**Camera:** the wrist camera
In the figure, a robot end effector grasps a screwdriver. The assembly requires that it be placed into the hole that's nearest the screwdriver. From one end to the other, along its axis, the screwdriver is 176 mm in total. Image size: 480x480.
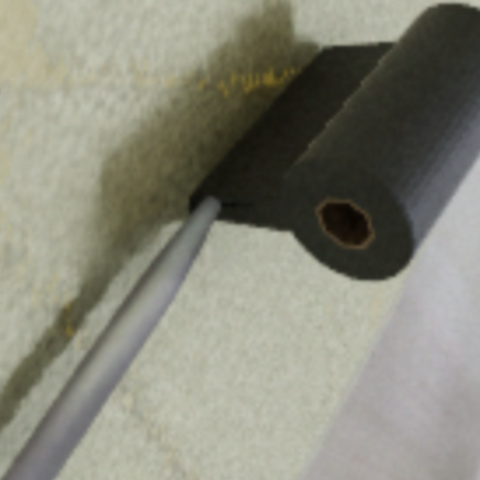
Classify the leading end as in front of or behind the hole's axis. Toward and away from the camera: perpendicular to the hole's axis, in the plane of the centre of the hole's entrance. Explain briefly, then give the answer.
Leading end at x=214, y=201, hole at x=344, y=222
Gap along the axis ≈ 2.4 mm
Pushed straight in, it lands at x=222, y=192
Its miss has a component of 55.0 px away from the viewer
Scale that way ≈ 4.47 px/mm
Offset = 55.0 / 4.47 = 12.3 mm
So: Behind
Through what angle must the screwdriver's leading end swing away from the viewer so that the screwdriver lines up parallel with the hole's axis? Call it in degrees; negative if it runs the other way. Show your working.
If it were straight, the screwdriver would be seen about 50° from end-on
It's seen about 55° from end-on
Its rear end leans 55 - 50 = 5° away from the viewer, so its leading end points toward the viewer
So: 5
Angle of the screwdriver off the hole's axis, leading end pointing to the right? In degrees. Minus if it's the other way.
-5
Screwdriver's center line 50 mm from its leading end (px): x=35, y=463
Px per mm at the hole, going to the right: 7.2
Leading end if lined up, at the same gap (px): x=337, y=232
